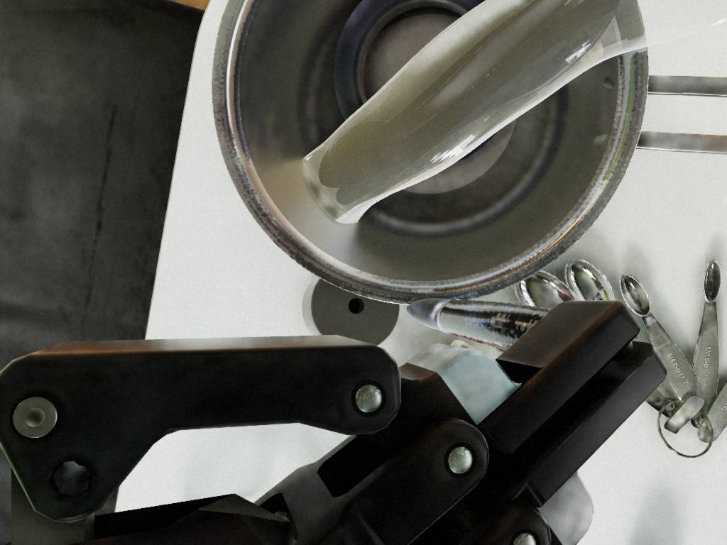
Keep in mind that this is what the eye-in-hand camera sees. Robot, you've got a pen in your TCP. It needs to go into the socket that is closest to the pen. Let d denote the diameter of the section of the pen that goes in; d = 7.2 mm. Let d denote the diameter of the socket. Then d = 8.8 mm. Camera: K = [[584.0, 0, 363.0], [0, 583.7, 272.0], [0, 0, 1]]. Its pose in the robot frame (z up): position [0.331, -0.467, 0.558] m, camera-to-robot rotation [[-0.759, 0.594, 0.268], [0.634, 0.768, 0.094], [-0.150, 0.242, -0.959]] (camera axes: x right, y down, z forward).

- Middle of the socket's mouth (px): [356, 305]
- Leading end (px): [410, 308]
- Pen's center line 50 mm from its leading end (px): [452, 316]
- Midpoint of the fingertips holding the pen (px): [614, 333]
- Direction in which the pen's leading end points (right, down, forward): [-0.21, 0.01, 0.98]
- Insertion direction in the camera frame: [-0.24, 0.08, 0.97]

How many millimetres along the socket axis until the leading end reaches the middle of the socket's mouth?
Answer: Unclear when looking along the axis: probably 68 to 101 mm. A look from the side would help.

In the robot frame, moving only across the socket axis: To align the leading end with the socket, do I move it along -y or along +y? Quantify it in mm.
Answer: -y, 6.2 mm

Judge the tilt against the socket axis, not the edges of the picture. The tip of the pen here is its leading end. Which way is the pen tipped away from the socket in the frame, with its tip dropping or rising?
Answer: rising

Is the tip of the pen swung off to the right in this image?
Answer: Yes.

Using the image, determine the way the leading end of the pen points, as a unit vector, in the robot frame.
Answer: [0.43, -0.04, -0.90]

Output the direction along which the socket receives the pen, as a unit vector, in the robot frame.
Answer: [0.49, 0.00, -0.87]

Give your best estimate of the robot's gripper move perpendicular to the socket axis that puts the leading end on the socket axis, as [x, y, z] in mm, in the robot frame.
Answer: [1.8, -6.2, 1.0]

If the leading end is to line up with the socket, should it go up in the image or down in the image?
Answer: Up

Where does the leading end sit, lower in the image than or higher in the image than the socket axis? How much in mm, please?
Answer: Lower, 3.4 mm

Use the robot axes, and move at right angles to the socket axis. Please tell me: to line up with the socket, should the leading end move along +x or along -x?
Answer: +x

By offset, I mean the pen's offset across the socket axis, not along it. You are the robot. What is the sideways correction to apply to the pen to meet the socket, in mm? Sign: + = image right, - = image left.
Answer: -5.6 mm
